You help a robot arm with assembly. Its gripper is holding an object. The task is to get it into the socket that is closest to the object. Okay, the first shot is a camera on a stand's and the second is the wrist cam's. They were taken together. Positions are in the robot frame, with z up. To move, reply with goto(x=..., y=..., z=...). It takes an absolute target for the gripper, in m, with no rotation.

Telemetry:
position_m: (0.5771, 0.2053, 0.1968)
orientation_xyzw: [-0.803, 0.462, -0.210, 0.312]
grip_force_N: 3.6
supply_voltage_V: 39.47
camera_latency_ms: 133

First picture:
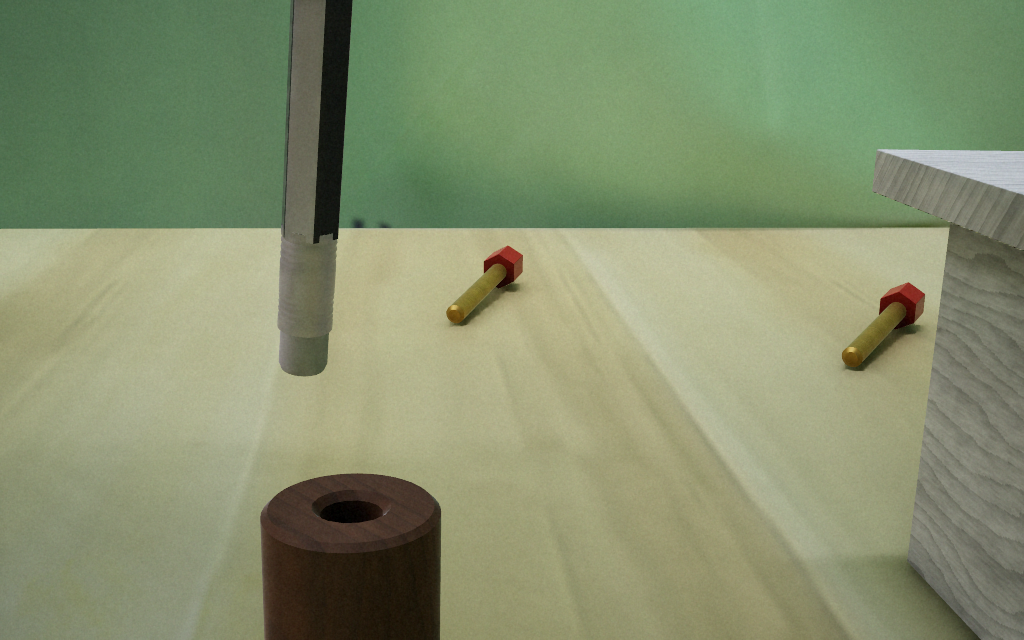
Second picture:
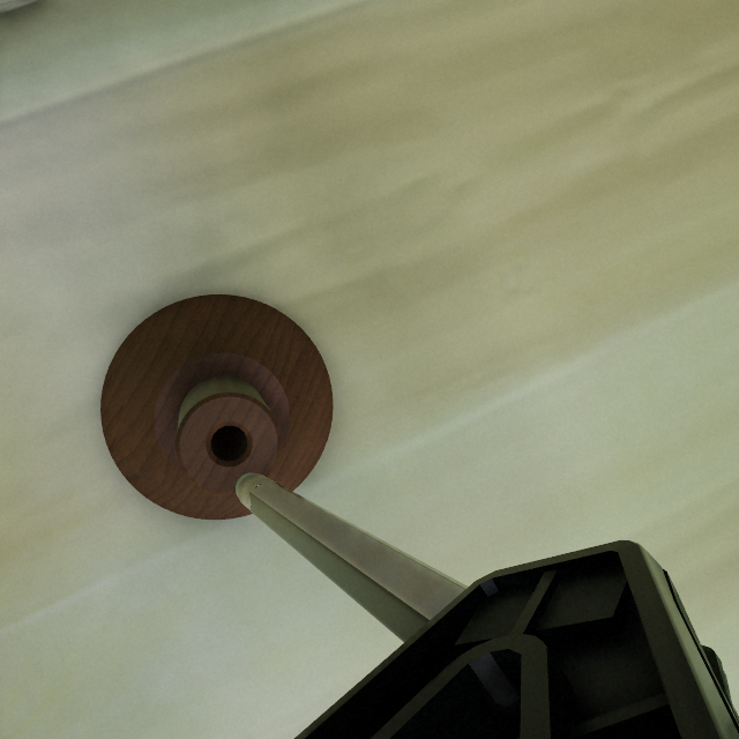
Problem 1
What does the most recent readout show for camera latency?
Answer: 133 ms

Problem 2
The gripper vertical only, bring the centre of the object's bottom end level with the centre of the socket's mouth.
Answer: goto(x=0.5771, y=0.2053, z=0.1756)
